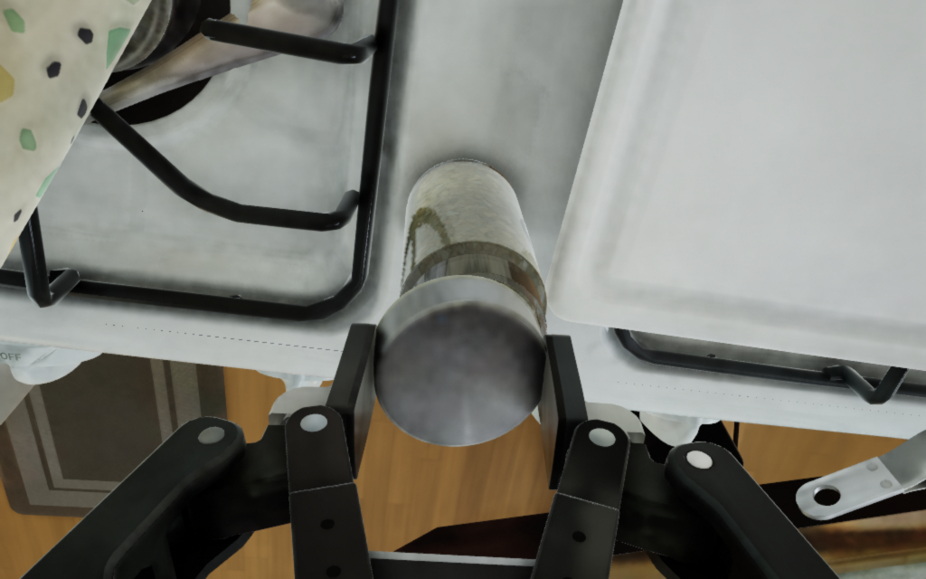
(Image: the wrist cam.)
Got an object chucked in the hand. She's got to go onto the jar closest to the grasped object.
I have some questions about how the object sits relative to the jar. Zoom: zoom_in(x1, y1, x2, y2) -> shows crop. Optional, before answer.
zoom_in(280, 160, 630, 510)
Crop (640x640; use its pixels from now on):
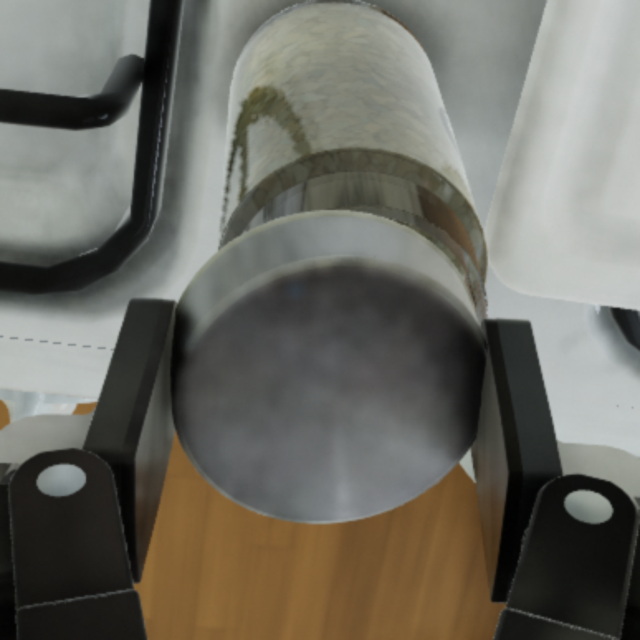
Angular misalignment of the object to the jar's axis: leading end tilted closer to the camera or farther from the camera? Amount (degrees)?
0°
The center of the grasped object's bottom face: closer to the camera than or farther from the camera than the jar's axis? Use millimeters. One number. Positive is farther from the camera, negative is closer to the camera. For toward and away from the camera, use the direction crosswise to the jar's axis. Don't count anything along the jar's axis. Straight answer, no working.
1.9
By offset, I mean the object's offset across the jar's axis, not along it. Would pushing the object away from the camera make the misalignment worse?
Yes
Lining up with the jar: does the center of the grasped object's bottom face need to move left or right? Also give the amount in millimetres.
5.5 mm right
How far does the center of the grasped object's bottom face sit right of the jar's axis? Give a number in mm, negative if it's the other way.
-5.5
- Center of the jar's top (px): (358, 321)
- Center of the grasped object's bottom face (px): (323, 346)
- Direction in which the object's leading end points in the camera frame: [-0.12, -0.47, 0.88]
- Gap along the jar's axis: 2.9 mm
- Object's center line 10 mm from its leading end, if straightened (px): (326, 386)
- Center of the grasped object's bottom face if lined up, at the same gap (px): (359, 332)
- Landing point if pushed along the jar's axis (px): (322, 335)
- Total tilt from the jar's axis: 4°
